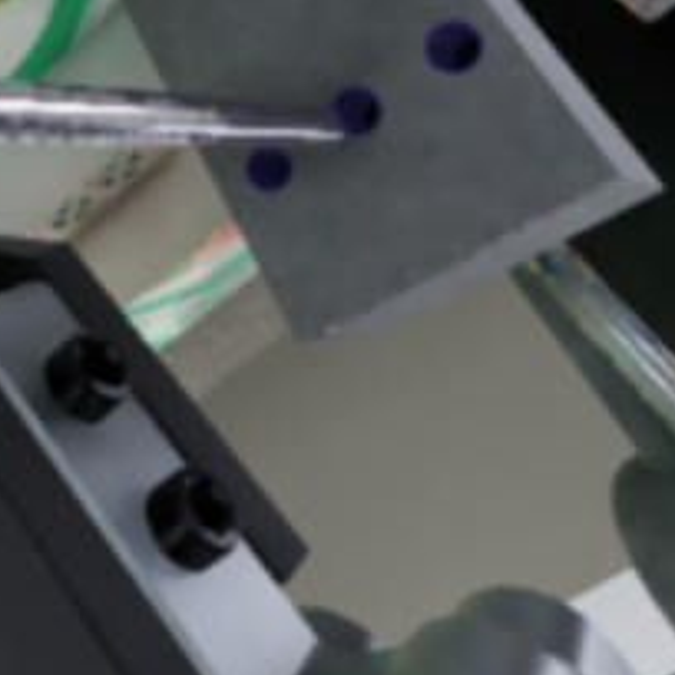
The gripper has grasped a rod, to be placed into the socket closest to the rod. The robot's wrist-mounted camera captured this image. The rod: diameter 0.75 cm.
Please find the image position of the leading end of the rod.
[324, 125]
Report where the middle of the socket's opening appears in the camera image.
[355, 111]
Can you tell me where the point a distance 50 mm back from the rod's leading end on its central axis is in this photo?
[161, 118]
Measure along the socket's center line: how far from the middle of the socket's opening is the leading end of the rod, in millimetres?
5 mm
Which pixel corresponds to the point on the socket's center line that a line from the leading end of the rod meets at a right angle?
[343, 108]
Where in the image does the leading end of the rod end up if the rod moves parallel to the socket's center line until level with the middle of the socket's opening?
[335, 128]
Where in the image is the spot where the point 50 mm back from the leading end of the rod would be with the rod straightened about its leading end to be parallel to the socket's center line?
[167, 90]
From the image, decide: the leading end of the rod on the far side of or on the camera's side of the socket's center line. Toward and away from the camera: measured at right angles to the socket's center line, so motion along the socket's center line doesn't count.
Far side
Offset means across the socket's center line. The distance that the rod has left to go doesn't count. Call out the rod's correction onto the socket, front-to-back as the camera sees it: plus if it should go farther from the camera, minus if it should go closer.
-3 mm
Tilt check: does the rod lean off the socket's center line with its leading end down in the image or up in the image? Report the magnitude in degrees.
Up, 4.6 degrees
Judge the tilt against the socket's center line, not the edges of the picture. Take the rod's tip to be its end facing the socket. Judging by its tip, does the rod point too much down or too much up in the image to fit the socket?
up
